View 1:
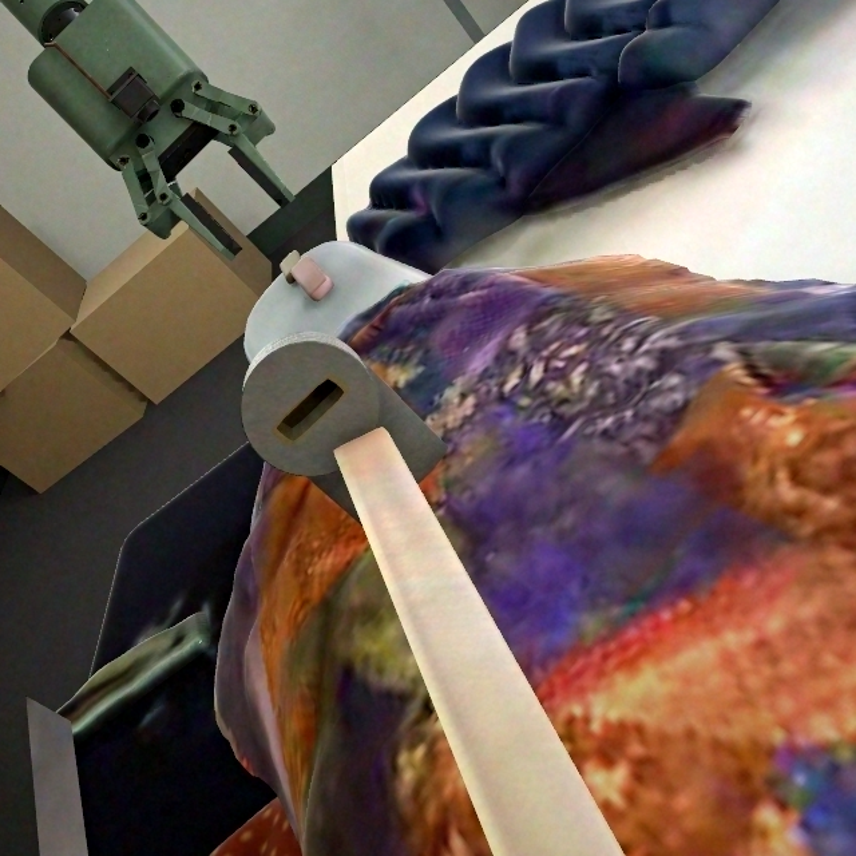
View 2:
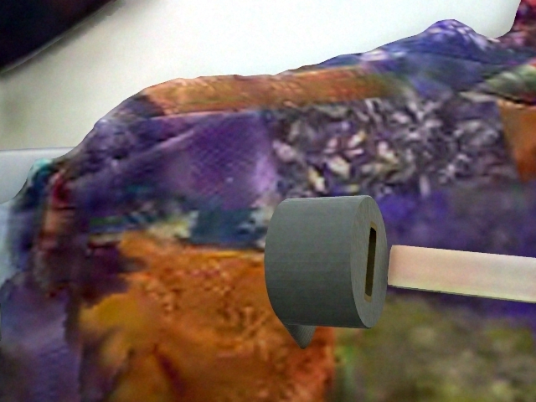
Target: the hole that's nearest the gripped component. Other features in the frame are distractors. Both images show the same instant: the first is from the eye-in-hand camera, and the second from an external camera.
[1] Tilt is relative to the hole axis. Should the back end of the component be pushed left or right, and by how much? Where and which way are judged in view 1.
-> Left, 5°

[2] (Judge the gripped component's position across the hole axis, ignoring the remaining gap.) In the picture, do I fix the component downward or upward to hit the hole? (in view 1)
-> Fix it upward in the picture.

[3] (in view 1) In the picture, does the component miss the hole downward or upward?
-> It misses downward in the picture.

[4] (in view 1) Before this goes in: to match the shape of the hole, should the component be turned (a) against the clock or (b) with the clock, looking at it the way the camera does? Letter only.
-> a

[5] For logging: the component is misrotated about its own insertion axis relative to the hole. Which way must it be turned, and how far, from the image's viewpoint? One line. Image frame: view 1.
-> counterclockwise 20 degrees

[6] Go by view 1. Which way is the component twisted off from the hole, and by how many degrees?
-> Clockwise, 20°

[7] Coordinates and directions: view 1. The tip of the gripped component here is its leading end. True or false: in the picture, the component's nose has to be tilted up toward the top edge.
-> False

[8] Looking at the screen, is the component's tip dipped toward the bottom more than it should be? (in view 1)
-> No

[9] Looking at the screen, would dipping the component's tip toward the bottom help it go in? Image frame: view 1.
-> Yes

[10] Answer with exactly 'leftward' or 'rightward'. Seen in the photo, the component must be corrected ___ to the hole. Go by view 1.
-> leftward

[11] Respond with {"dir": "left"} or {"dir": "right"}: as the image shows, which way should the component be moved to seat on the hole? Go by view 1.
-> {"dir": "left"}

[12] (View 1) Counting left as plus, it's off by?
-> -18 mm
